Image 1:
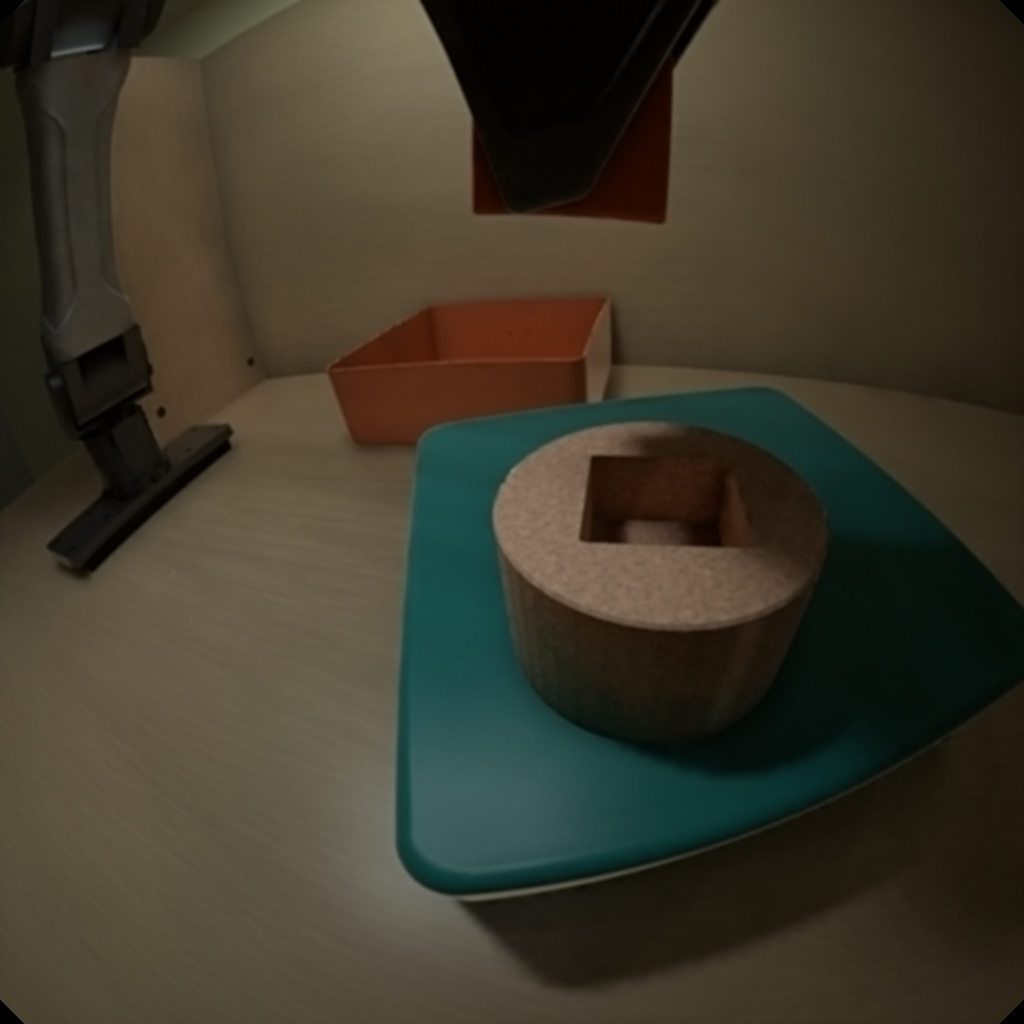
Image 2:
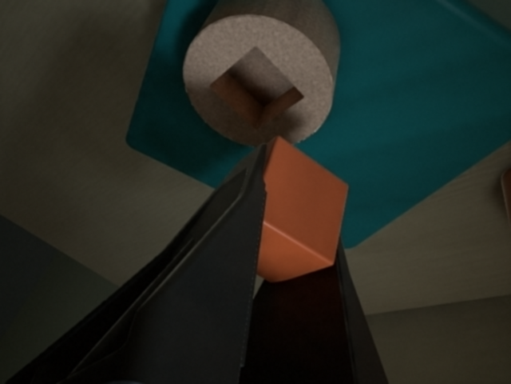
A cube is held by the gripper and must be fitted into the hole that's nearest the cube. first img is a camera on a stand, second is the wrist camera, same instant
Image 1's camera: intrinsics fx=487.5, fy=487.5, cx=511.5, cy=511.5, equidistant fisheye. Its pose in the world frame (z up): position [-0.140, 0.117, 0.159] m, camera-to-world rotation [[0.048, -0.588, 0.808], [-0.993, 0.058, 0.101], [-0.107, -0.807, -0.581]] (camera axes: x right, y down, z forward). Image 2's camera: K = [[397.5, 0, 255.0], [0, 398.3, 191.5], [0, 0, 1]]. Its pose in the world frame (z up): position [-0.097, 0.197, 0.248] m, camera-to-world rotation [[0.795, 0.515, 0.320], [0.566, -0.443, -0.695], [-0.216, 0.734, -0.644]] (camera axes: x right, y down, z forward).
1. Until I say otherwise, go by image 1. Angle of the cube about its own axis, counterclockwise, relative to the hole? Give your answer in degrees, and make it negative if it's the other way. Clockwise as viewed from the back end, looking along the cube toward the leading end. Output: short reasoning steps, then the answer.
Across its leading end, its midline runs from (480, 214) to (646, 222)
Matched to the hole, that would run from (483, 214) to (648, 222)
So it's rolled about 9° counterclockwise
Answer: 9
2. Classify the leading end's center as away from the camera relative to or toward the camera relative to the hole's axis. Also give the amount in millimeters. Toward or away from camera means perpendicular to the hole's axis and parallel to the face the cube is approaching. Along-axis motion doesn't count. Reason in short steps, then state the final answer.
Image 1: leading end at (564, 215), hole at (663, 495)
Image 2: leading end at (286, 178), hole at (255, 91)
Let g be the gap along the axis, d the offset away from image 1's camera, and s the offset to the right in image 1
s ≈ -17.4 mm
In image 1 it looks 48.8 mm out along the axis: 0.83 g + 0.55 d + 0.06 s = 48.8
In image 2 it looks 20.0 mm across the axis (right is positive): 0.9 d - 0.45 s = 20.0
Solving: g = 51.1 mm, d = 13.5 mm
Answer: away, 13.5 mm
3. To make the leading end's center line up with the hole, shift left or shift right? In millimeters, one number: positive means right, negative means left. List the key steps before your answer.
Leading end at (564, 215), hole at (663, 495)
Gap along the axis ≈ 50.9 mm
Pushed straight in, it lands at (580, 458)
Its miss has a component of 84.3 px left
Scale that way ≈ 4.85 px/mm
Offset = 84.3 / 4.85 = 17.4 mm
Answer: 17.4
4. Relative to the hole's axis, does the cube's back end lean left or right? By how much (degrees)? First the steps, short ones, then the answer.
Leading end at (564, 215)
10 mm back along its center line: (566, 163)
If it were straight, that would be at (559, 163)
The difference has a component of 6.4 px right
At about 5.68 px/mm, that's 6.4 / 5.68 = 1.1 mm
Its back end leans asin(1.1 / 10) = 6° that way, so its leading end points left
Answer: right, 6°
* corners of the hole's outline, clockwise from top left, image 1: (590, 454), (727, 459), (754, 548), (578, 542)
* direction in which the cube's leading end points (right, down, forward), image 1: [-0.01, 0.81, 0.59]
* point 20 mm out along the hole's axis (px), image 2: (245, 120)
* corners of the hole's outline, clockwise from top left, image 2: (208, 86), (255, 45), (305, 97), (255, 130)
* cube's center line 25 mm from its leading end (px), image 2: (267, 241)
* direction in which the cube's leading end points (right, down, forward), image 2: [0.28, -0.78, 0.56]
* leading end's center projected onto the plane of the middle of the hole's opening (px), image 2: (306, 91)
